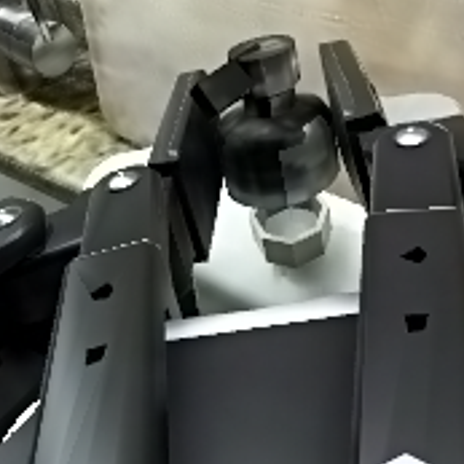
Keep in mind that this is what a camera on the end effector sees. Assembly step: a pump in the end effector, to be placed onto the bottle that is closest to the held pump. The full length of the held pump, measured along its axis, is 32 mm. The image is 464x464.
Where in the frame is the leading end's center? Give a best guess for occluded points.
x=283, y=177
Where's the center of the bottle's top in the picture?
x=288, y=210
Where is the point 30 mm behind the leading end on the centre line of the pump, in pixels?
x=260, y=48
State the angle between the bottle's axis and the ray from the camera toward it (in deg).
42 degrees
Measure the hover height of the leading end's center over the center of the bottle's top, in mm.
20.5 mm
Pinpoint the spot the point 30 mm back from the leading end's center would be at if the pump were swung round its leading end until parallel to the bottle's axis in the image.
x=262, y=67
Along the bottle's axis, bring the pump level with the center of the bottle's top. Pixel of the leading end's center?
x=295, y=239
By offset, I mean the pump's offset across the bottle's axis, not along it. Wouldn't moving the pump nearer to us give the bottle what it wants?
No
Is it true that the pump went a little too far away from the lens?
No
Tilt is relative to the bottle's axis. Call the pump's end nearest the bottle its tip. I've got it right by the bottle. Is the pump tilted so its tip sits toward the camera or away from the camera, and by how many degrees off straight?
Tip toward the camera, 16°
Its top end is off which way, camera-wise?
Away from the camera.
